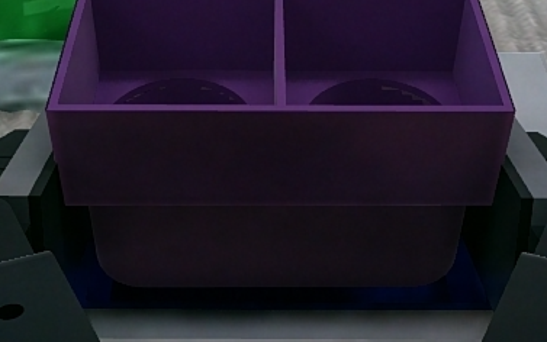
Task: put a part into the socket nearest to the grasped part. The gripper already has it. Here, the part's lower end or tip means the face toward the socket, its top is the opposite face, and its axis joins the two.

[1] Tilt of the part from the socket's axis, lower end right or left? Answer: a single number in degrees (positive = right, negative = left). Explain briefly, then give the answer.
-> Lower end at [276, 221]
30 mm back along its center line: [279, 88]
If it were straight, that would be at [282, 89]
The difference has a component of 3.3 px left
At about 6.57 px/mm, that's 3.3 / 6.57 = 0.5 mm
Its top leans asin(0.5 / 30) = 1° that way, so its lower end points right
So: 1

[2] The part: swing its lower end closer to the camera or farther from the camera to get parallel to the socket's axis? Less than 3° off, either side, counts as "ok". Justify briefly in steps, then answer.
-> Lower end at [276, 221]
30 mm back along its center line: [279, 88]
If it were straight, that would be at [282, 89]
The difference has a component of 1.0 px farther from the camera
At about 4.26 px/mm, that's 1.0 / 4.26 = 0.2 mm
Its top leans asin(0.2 / 30) = 0° that way
So: ok

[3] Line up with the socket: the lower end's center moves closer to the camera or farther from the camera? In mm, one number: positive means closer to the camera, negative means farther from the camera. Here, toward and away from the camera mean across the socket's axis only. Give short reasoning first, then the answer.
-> Lower end at [276, 221], socket at [285, 223]
Gap along the axis ≈ 0.8 mm
Pushed straight in, it lands at [276, 224]
Its miss has a component of 2.0 px closer to the camera
Scale that way ≈ 4.42 px/mm
Offset = 2.0 / 4.42 = 0.5 mm
So: -0.5

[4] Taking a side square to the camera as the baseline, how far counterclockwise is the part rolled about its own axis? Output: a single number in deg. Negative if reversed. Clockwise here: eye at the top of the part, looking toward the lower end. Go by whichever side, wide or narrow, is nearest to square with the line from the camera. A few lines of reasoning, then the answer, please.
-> Across its lower end, its midline runs from [101, 222] to [449, 221]
Square to the camera, that would run from [102, 218] to [450, 225]
So it's rolled about 2° counterclockwise
So: 2

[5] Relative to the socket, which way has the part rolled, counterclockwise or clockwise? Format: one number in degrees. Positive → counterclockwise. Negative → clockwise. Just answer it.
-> 0

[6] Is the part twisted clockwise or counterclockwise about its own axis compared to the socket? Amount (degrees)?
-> 0°

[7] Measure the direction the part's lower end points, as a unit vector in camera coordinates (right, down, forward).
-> [-0.02, 0.79, 0.61]

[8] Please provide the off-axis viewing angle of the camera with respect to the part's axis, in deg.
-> 42

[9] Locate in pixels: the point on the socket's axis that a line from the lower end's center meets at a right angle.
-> [285, 220]
